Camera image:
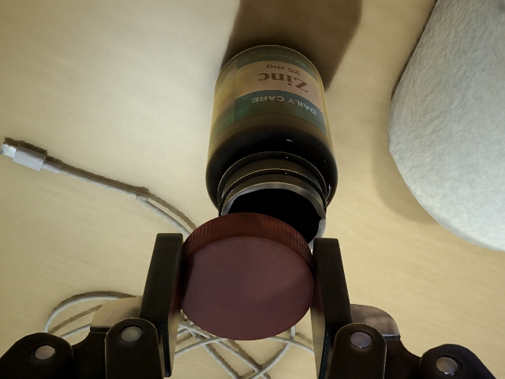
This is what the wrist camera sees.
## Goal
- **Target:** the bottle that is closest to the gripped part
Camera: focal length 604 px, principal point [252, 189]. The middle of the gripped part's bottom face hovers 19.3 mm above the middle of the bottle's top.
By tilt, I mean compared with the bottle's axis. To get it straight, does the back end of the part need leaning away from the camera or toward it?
Away from the camera
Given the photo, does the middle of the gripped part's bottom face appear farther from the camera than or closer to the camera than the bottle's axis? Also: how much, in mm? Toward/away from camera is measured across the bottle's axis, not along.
Closer, 0.3 mm
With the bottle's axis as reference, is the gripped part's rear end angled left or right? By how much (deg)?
Right, 1°
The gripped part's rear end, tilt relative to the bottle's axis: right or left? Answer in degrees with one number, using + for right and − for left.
1
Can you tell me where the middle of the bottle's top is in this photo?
[272, 225]
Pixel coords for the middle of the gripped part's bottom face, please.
[245, 267]
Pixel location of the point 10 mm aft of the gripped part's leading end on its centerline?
[245, 290]
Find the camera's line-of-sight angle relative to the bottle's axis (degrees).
42°
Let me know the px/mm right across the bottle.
3.1
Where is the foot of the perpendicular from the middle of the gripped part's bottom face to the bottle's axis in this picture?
[274, 268]
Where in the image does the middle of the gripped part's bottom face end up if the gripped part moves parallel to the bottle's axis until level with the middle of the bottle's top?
[246, 224]
